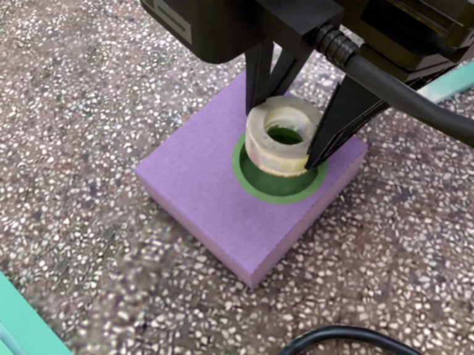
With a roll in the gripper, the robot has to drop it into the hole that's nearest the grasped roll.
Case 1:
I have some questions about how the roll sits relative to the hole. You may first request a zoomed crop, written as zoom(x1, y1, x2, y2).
zoom(210, 80, 360, 230)
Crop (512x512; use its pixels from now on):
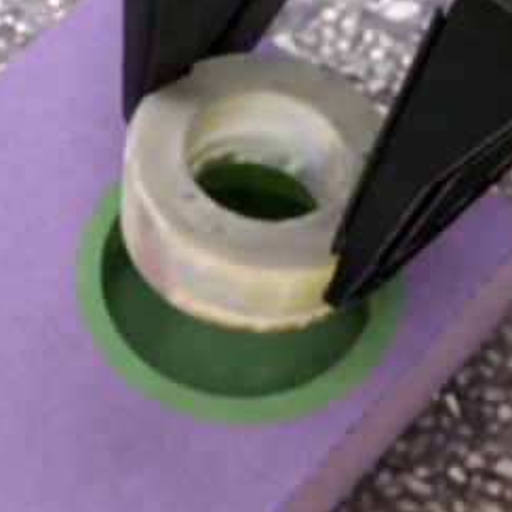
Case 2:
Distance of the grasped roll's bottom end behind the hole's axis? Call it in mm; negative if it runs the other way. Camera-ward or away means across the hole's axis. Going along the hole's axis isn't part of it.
+7
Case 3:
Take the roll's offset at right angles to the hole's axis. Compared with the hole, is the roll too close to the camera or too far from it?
Too far
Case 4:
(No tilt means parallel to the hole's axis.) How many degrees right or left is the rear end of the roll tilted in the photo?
5° right.
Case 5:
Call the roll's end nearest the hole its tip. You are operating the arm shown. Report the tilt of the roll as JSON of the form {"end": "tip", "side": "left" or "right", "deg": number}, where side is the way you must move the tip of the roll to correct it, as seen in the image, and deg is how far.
{"end": "tip", "side": "right", "deg": 5}
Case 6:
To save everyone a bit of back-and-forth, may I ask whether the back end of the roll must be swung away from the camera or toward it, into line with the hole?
Toward
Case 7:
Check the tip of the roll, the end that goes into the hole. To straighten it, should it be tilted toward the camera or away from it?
Away from it
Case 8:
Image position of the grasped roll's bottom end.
[250, 223]
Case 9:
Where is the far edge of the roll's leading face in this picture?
[253, 122]
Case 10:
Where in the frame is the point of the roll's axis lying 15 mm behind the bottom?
[262, 165]
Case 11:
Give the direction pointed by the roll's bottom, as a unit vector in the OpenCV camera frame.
[-0.03, 0.52, 0.85]
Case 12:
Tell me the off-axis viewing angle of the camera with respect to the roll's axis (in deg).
37°
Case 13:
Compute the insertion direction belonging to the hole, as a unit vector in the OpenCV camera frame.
[0.07, 0.44, 0.89]
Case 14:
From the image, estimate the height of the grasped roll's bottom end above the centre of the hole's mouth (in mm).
3 mm
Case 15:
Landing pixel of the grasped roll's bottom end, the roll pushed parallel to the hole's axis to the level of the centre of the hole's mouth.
[249, 233]
